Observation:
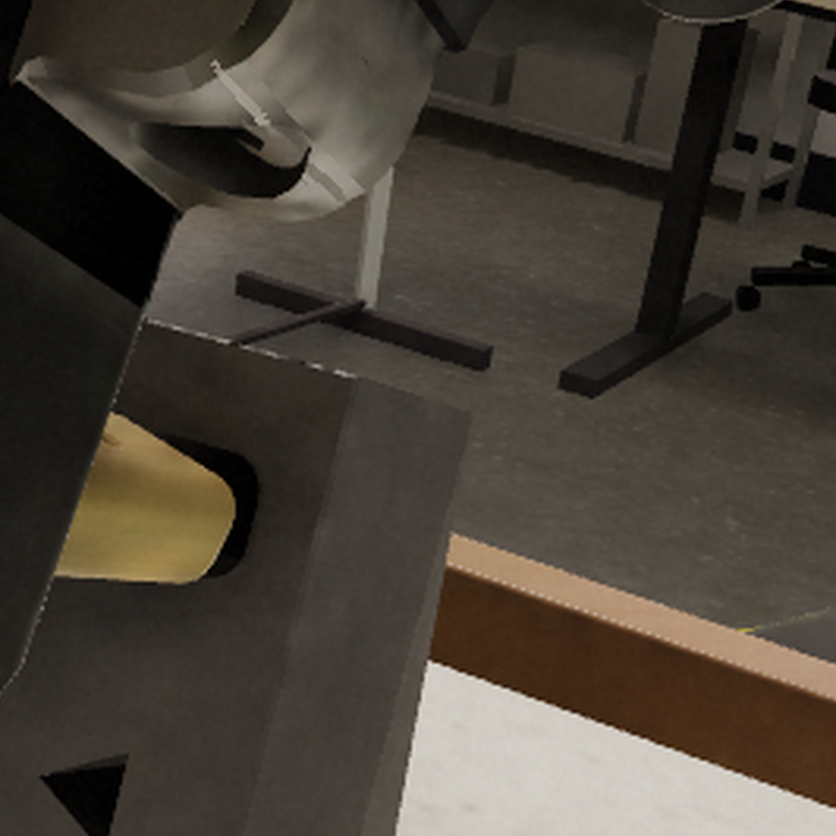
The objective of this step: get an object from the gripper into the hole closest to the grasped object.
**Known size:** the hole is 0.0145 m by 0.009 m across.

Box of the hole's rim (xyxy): [69, 420, 259, 575]
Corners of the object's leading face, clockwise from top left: (116,409), (256,496), (207,591), (70,503)
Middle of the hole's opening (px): (162,497)
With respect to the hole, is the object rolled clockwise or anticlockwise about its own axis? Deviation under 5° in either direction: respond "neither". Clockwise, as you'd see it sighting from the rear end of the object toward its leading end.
Clockwise
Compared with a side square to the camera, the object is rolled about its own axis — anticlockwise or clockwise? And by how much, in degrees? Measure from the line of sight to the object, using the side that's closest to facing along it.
Clockwise, 22°
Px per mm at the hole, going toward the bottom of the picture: 14.2
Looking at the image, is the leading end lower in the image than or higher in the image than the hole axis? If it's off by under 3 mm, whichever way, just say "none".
none
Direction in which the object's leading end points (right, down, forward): [0.32, -0.07, 0.94]
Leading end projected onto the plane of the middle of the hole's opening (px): (193,504)
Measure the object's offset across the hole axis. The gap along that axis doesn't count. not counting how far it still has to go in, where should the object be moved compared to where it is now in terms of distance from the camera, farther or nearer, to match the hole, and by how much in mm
farther, 2 mm
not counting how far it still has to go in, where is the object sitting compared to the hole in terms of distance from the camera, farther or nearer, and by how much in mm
nearer, 2 mm
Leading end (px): (161,500)
